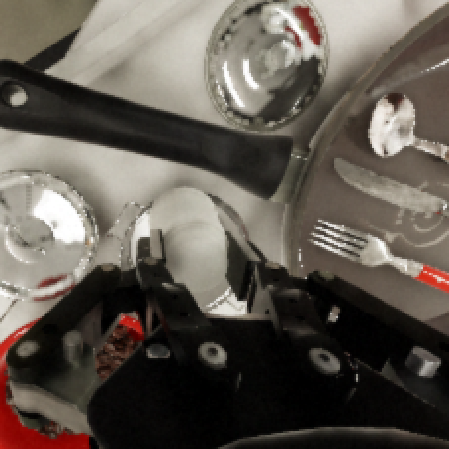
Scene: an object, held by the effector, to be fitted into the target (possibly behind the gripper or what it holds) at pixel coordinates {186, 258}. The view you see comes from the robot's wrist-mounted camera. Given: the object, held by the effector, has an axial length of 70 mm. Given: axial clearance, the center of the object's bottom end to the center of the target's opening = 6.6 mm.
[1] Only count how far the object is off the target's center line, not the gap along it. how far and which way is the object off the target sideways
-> 6.7 mm left
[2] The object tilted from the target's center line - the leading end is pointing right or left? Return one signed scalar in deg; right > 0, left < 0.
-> 8
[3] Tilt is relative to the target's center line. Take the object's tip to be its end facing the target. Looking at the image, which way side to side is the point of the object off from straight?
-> Right
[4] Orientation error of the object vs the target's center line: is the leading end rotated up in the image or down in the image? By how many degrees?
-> Up, 10°
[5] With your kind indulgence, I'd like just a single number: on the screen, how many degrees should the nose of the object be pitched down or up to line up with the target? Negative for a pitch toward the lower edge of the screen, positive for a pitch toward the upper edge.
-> -10°
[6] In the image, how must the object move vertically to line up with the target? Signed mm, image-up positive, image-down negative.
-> -31.1 mm
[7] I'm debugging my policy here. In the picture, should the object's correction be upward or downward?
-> Downward
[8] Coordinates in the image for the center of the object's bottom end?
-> [181, 219]
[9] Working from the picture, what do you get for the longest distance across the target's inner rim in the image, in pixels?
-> 131 px
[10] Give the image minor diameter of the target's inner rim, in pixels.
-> 119 px
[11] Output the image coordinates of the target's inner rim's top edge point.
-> [190, 193]
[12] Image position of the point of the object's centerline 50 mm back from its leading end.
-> [192, 252]
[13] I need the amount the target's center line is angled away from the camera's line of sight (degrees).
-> 25°
